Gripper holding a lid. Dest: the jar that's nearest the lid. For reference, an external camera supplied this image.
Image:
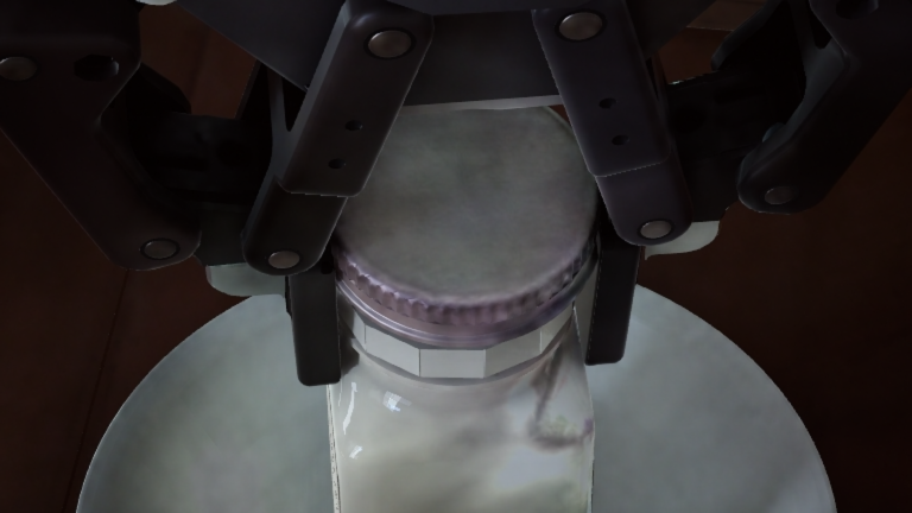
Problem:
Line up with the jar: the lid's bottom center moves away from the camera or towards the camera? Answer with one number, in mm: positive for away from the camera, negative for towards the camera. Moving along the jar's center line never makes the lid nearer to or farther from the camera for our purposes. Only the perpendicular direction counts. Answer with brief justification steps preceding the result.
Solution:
Bottom at [460, 226], jar at [454, 260]
Gap along the axis ≈ 10.1 mm
Pushed straight on, it lands at [460, 270]
Its miss has a component of 9.6 px towards the camera
Scale that way ≈ 4.63 px/mm
Offset = 9.6 / 4.63 = 2.1 mm
=> 2.1
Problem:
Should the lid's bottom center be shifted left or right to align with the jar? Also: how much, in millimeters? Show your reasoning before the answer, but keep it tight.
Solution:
Bottom at [460, 226], jar at [454, 260]
Gap along the axis ≈ 10.1 mm
Pushed straight on, it lands at [460, 270]
Its miss has a component of 5.7 px right
Scale that way ≈ 6.31 px/mm
Offset = 5.7 / 6.31 = 0.9 mm
=> 0.9 mm left
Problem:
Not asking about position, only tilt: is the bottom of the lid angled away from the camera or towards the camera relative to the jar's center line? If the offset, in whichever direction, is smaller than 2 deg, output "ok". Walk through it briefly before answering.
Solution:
Bottom at [460, 226]
10 mm back along its center line: [460, 190]
If it were straight, that would be at [460, 181]
The difference has a component of 8.3 px towards the camera
At about 4.67 px/mm, that's 8.3 / 4.67 = 1.8 mm
Its back end leans asin(1.8 / 10) = 10° that way, so its bottom points away from the camera
=> away
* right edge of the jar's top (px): [575, 260]
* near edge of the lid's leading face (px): [461, 349]
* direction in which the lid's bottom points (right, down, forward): [0.00, 0.54, 0.84]
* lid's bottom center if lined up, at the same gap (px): [454, 216]
